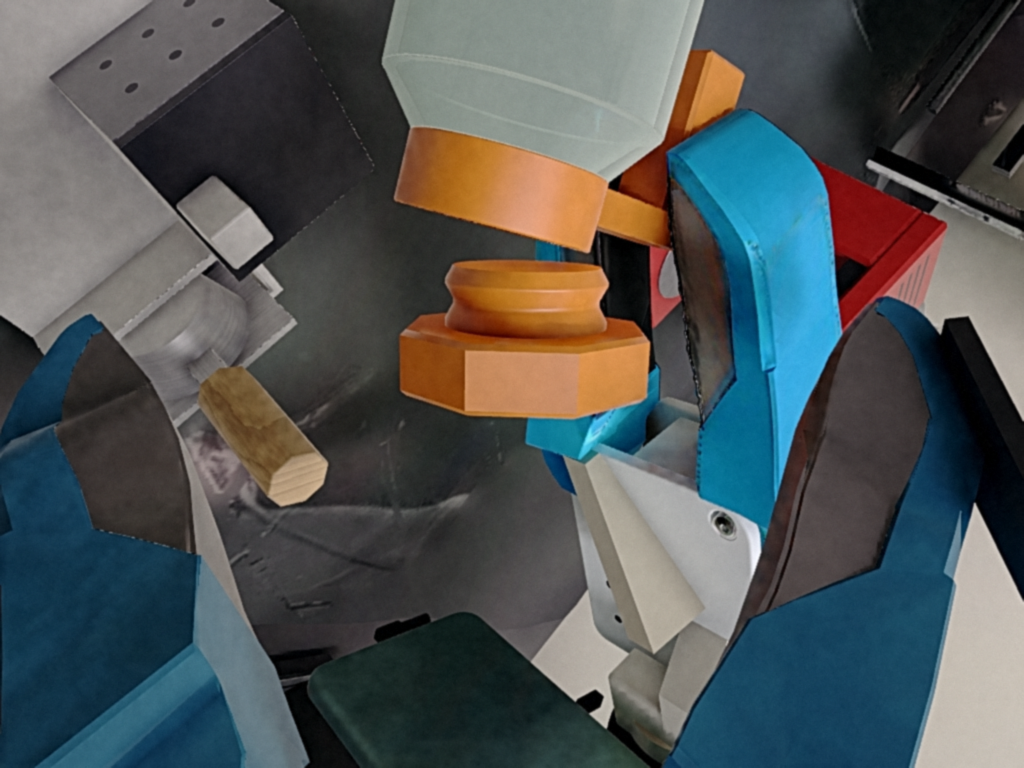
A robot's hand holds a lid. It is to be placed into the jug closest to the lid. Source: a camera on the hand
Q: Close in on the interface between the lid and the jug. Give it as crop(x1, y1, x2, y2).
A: crop(250, 40, 680, 470)
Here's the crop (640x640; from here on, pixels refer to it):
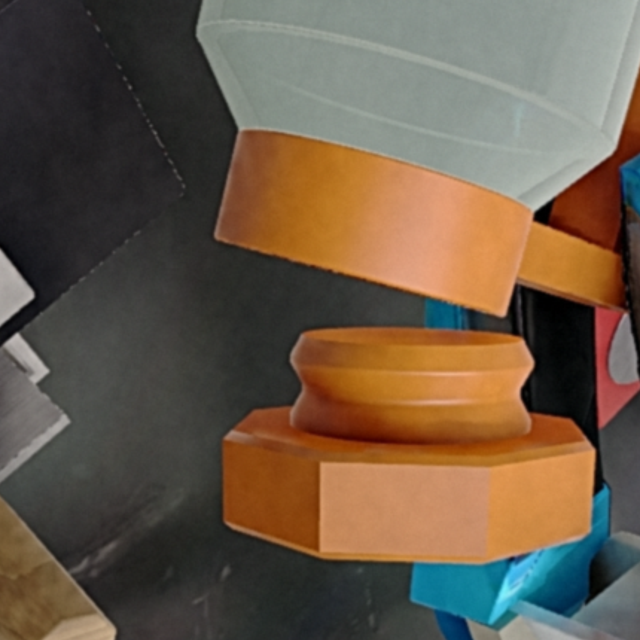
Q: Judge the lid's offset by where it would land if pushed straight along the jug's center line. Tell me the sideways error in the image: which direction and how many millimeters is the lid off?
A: Right, 8.3 mm
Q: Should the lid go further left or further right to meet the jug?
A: left
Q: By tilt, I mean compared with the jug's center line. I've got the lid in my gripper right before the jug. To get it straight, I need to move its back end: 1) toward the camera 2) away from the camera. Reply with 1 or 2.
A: 1
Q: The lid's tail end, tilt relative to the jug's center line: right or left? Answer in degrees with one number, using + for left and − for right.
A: -14
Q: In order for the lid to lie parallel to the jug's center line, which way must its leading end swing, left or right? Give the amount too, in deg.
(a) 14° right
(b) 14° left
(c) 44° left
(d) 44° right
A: a
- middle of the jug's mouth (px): (360, 278)
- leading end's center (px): (412, 336)
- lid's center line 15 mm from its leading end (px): (409, 455)
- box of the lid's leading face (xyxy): [295, 327, 529, 346]
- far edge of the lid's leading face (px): (410, 327)
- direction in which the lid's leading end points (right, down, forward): [0.02, -0.97, -0.23]
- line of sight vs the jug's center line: 90°
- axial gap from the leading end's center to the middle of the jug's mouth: 5.2 mm
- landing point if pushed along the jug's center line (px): (423, 294)
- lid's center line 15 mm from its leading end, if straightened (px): (381, 452)
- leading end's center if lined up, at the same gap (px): (350, 316)
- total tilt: 14°
